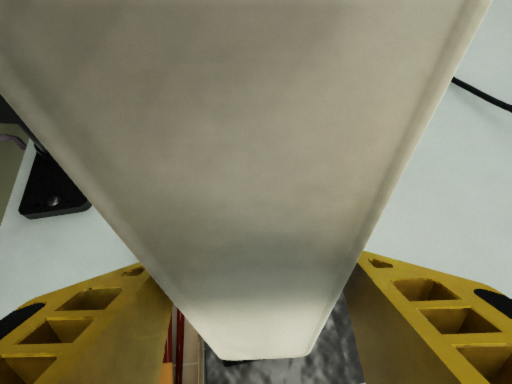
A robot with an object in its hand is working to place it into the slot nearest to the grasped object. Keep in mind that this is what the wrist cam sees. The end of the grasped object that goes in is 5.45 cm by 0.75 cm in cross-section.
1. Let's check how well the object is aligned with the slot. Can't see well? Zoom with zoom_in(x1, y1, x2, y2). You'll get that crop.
zoom_in(110, 104, 390, 384)
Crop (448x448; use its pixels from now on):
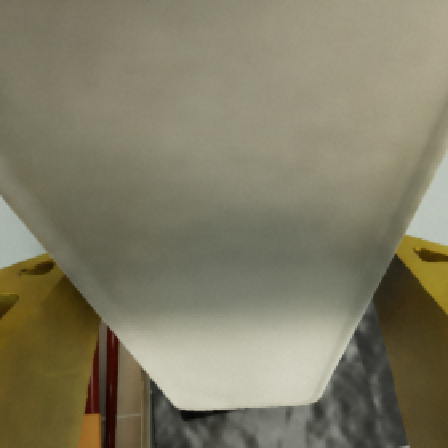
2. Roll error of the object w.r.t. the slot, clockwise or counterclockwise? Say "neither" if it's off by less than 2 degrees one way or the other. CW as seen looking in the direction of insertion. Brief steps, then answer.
Across its bottom, its midline runs from (192, 400) to (301, 395)
Matched to the slot, that would run from (192, 408) to (299, 387)
So it's rolled about 7° clockwise
Final answer: clockwise
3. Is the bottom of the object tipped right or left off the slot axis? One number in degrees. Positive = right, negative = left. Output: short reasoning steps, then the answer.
Bottom at (246, 397)
50 mm back along its center line: (242, 366)
If it were straight, that would be at (245, 382)
The difference has a component of 3.2 px left
At about 3.31 px/mm, that's 3.2 / 3.31 = 1.0 mm
Its rear end leans asin(1.0 / 50) = 1° that way, so its bottom points right
Final answer: 1
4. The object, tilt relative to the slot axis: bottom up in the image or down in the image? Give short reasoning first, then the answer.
Bottom at (246, 397)
50 mm back along its center line: (242, 366)
If it were straight, that would be at (245, 382)
The difference has a component of 15.8 px up in the image
At about 3.66 px/mm, that's 15.8 / 3.66 = 4.3 mm
Its rear end leans asin(4.3 / 50) = 5° that way, so its bottom points down in the image
Final answer: down
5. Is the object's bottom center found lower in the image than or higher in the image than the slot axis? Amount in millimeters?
lower, 2.8 mm
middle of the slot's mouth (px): (245, 395)
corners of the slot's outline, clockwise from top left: (178, 395), (306, 370), (312, 396), (181, 421)
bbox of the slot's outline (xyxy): [178, 370, 312, 421]
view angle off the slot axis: 5 degrees
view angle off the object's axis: 10 degrees
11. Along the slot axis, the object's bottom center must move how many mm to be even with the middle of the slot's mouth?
Hard to tell when looking along the axis: about 6 to 30 mm. A side view would settle it.
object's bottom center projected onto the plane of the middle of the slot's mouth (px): (246, 402)
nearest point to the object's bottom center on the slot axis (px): (245, 389)
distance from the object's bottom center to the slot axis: 2.8 mm
